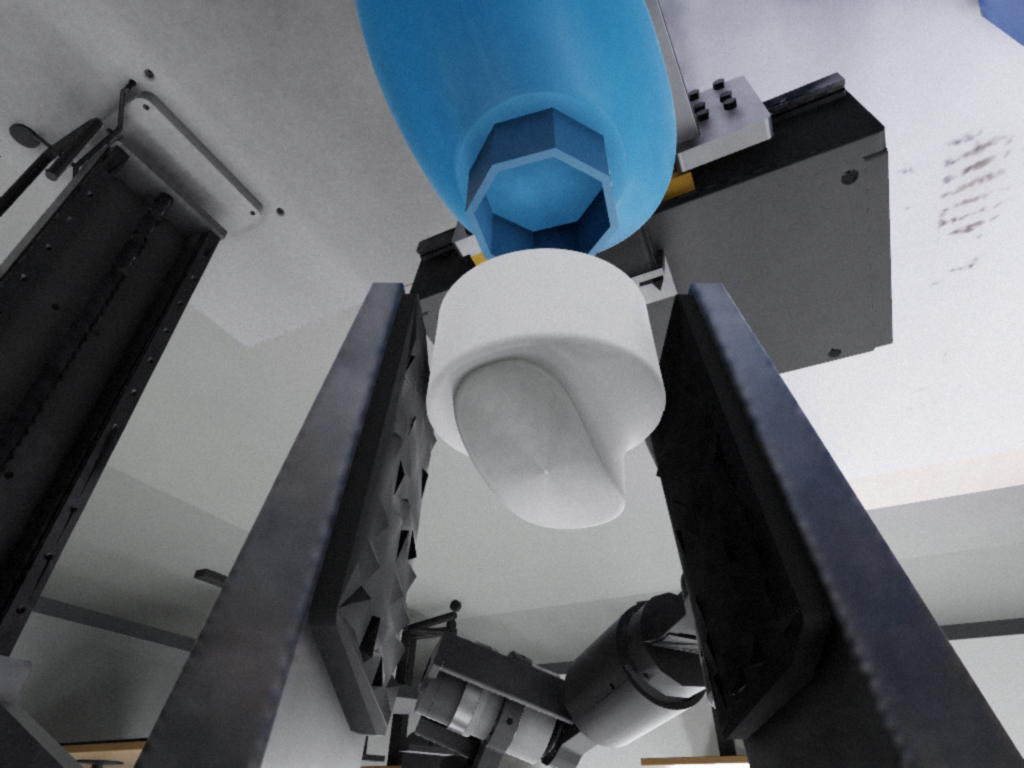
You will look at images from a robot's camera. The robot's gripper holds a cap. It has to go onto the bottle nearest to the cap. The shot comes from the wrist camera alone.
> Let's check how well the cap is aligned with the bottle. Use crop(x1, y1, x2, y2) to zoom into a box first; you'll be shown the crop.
crop(220, 0, 720, 500)
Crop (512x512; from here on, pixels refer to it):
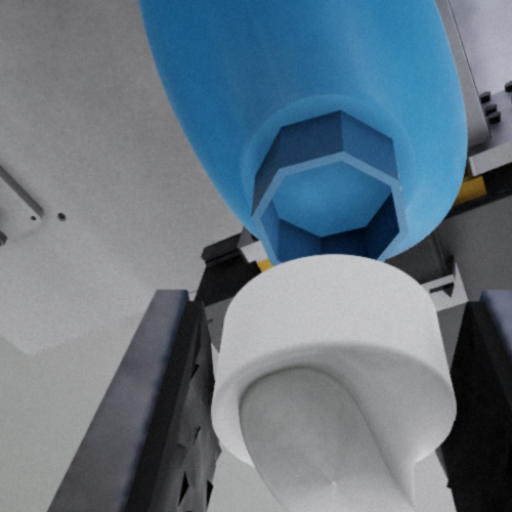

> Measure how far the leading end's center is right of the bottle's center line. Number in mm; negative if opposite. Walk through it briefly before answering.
Leading end at (329,336), bottle at (330,225)
Gap along the axis ≈ 22.8 mm
Pushed straight on, it lands at (326,239)
Its miss has a component of 4.2 px left
Scale that way ≈ 5.88 px/mm
Offset = 4.2 / 5.88 = 0.7 mm
So: -0.7

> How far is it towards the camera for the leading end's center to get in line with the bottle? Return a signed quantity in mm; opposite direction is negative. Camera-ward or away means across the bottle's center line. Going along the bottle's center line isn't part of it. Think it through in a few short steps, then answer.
Leading end at (329,336), bottle at (330,225)
Gap along the axis ≈ 22.8 mm
Pushed straight on, it lands at (326,239)
Its miss has a component of 14.4 px farther from the camera
Scale that way ≈ 4.85 px/mm
Offset = 14.4 / 4.85 = 3.0 mm
So: 3.0

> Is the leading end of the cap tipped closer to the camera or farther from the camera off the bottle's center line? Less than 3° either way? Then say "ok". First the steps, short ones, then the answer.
If it were straight, the cap would be seen about 47° from end-on
It's seen about 49° from end-on
Its back end leans 49 - 47 = 2° farther from the camera, so its leading end points closer to the camera
So: ok
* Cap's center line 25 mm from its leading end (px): (334,489)
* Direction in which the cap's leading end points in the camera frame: [0.01, -0.81, 0.59]
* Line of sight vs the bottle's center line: 36°
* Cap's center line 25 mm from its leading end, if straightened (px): (334,486)
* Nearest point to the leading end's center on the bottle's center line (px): (334,322)
